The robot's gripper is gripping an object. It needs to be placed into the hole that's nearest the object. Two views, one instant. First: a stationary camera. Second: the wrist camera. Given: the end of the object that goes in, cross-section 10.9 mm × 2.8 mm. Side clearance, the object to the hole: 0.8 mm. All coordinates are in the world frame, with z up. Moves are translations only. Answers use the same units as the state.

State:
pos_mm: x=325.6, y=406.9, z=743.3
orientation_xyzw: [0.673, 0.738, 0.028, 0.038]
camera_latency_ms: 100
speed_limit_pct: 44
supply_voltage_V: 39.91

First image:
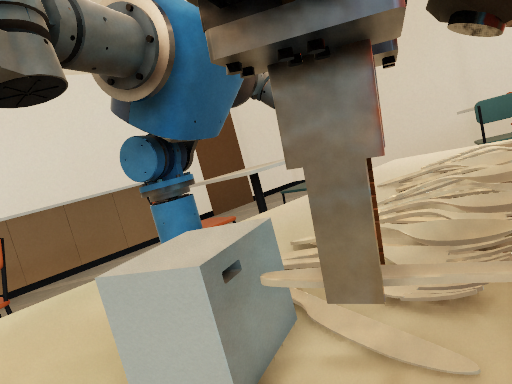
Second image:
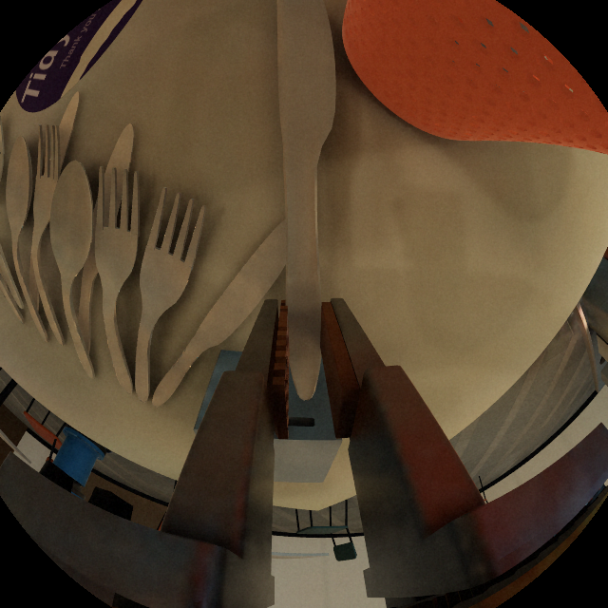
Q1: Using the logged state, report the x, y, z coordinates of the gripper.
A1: x=325.6, y=406.9, z=743.3
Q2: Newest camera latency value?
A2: 100 ms
